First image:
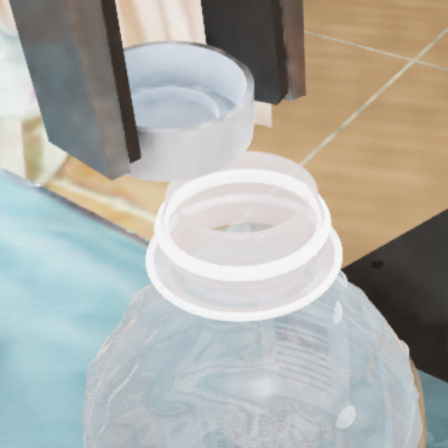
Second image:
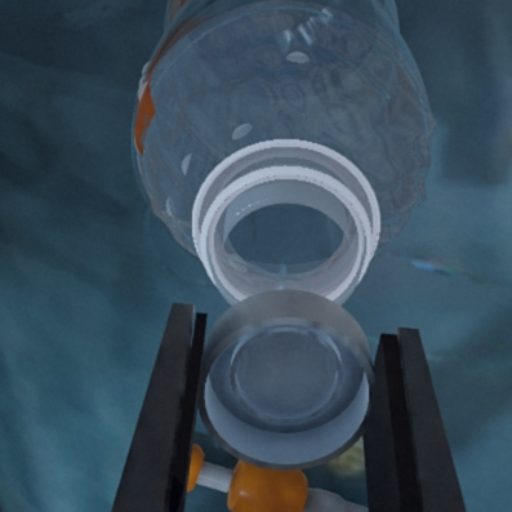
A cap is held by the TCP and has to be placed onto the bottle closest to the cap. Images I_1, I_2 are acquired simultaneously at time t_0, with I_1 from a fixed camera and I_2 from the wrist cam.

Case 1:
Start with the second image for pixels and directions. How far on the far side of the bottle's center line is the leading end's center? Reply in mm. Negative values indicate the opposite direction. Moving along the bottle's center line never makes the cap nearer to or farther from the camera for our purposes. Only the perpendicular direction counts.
20.3
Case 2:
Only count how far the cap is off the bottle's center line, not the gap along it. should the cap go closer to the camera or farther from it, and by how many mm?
closer to the camera, 20.3 mm
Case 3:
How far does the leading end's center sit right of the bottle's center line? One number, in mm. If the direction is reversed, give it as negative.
-0.4
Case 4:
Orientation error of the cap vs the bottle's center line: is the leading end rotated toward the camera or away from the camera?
Away
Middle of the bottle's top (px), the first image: (241, 192)
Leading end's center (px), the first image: (169, 133)
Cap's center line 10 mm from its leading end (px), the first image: (168, 92)
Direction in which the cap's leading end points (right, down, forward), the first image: [-0.02, 0.82, 0.57]
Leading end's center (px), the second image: (286, 362)
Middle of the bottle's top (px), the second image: (286, 261)
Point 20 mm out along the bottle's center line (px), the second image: (287, 317)
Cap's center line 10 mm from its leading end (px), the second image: (286, 390)
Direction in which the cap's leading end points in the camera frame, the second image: [0.00, -0.37, 0.93]
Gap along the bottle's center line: 5.3 mm
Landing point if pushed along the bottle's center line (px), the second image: (285, 347)
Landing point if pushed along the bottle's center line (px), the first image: (171, 155)
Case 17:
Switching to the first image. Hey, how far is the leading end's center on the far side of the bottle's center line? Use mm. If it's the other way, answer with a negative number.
15.2
